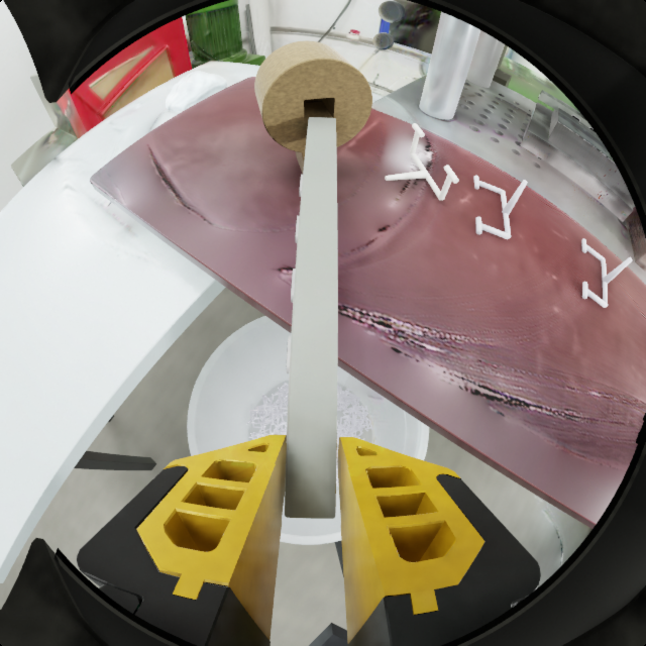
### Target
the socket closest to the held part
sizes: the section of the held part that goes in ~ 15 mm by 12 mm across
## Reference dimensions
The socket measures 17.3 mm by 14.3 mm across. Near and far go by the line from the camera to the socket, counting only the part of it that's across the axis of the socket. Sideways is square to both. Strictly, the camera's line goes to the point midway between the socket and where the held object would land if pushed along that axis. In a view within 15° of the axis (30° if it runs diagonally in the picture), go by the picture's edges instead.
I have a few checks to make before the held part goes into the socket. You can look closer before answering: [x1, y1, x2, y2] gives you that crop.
[270, 80, 390, 200]
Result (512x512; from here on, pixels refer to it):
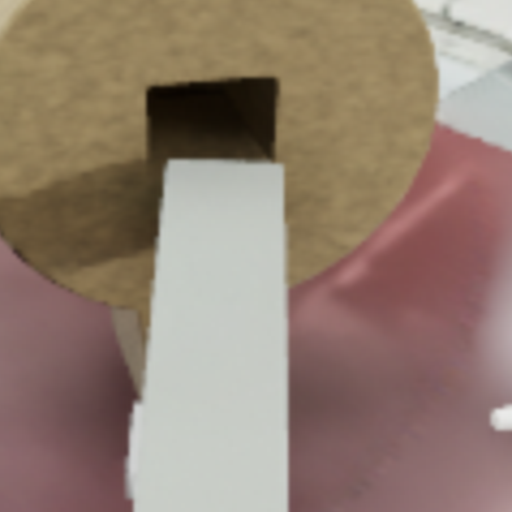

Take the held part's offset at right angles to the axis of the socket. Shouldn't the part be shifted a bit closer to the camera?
Yes

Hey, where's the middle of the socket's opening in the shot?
(212, 126)

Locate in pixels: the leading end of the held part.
(223, 195)

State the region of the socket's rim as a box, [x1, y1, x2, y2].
[146, 75, 279, 178]

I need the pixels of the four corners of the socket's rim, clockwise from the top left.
(146, 86), (279, 75), (273, 165), (147, 178)

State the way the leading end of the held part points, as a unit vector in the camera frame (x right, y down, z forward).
[0.02, -0.93, 0.37]

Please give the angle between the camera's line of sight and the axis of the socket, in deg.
30

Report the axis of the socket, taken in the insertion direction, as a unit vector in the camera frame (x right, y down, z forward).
[-0.25, -0.88, 0.39]

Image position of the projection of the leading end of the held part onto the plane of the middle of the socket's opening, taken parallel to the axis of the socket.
(213, 178)

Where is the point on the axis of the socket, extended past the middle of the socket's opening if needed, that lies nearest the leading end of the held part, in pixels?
(222, 143)
